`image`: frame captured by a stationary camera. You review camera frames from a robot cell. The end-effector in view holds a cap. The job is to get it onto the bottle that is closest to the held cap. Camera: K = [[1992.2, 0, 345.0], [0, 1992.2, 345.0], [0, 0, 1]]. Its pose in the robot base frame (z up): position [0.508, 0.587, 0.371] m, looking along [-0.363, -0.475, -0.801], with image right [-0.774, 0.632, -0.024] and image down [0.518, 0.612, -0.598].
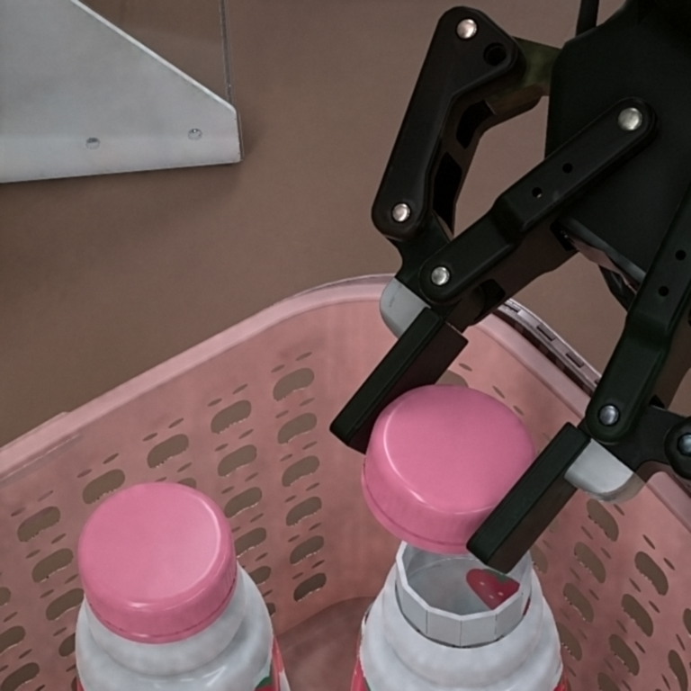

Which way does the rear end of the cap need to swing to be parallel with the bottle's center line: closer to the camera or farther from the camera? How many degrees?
closer, 5 degrees
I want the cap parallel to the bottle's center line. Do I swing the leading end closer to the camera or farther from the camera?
farther
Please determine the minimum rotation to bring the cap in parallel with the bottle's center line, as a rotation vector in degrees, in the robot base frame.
[3, 10, 0]
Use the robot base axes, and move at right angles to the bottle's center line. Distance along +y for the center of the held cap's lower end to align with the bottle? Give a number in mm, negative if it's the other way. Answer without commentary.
5.1
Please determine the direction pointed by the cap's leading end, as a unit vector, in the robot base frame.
[0.18, -0.04, -0.98]
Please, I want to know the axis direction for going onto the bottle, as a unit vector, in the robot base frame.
[0.00, 0.00, -1.00]
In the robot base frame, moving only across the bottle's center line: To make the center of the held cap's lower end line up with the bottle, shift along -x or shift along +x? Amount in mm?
-x, 3.1 mm
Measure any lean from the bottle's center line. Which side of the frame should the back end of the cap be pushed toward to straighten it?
Left
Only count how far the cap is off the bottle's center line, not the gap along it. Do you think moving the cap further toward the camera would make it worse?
No
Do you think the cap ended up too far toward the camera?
No
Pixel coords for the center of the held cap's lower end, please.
(443, 486)
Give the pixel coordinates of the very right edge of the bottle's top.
(532, 563)
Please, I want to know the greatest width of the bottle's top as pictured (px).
136 px
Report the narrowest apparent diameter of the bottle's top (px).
116 px
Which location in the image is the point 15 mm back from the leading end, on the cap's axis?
(455, 447)
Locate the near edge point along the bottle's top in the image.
(462, 620)
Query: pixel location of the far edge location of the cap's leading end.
(445, 421)
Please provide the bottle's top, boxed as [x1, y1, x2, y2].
[396, 503, 532, 620]
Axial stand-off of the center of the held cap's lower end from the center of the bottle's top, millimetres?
31.9 mm
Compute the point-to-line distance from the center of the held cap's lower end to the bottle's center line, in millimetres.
6.0 mm
